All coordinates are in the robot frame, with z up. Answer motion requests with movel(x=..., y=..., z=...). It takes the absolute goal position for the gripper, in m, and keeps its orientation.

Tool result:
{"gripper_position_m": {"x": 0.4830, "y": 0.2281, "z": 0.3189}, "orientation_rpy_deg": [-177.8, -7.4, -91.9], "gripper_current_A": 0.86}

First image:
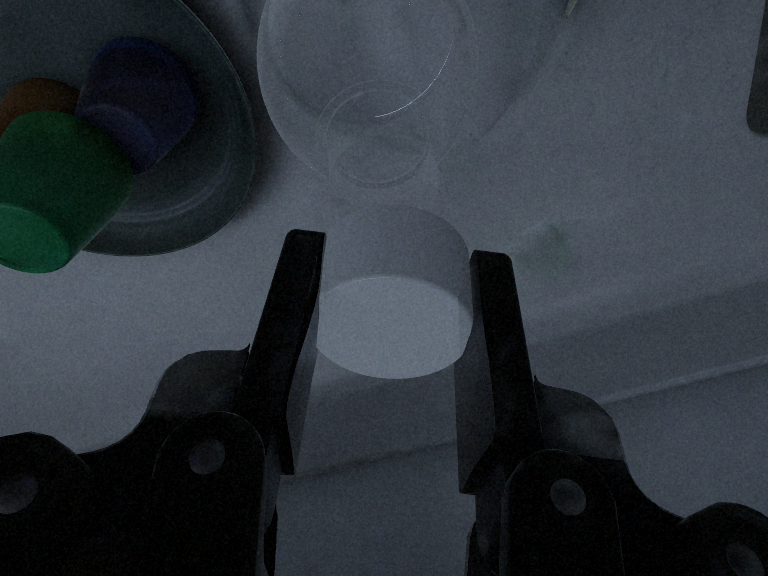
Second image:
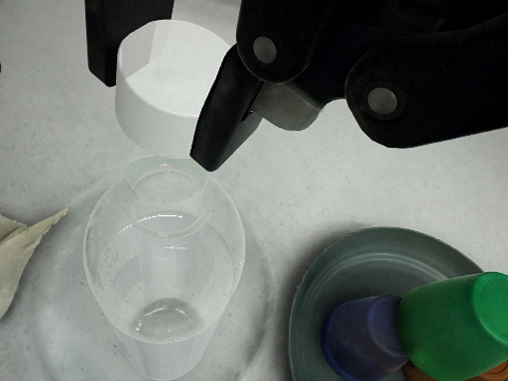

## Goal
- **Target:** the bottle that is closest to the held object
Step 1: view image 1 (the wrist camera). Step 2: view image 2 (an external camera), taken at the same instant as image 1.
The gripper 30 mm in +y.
movel(x=0.4830, y=0.2581, z=0.3189)

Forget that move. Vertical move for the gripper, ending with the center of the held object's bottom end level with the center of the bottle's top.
movel(x=0.4830, y=0.2281, z=0.2768)
